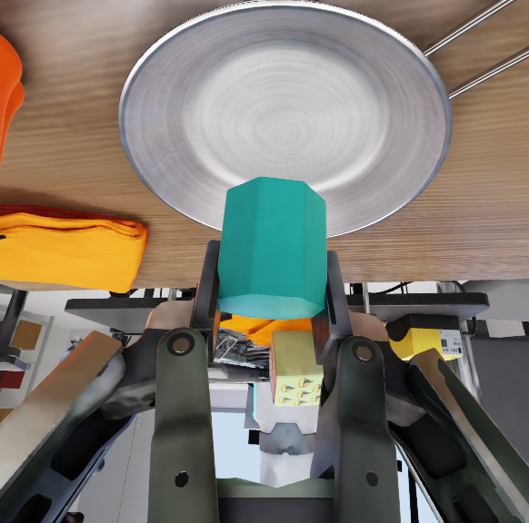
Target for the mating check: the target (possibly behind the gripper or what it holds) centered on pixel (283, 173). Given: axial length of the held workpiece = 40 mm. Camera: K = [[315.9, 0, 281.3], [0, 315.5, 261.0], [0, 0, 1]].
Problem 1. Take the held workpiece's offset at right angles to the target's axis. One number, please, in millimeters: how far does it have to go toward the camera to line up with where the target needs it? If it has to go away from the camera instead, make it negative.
-12 mm

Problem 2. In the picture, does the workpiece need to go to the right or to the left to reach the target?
It needs to go to the right.

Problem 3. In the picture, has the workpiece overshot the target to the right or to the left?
It has overshot to the left.

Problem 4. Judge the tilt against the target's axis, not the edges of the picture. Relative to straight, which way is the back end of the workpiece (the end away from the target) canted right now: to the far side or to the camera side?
Far side

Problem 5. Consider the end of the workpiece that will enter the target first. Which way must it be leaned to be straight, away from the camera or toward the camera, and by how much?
Away from the camera, 3°

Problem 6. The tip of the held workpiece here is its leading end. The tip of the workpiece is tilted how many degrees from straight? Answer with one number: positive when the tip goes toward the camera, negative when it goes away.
+3°
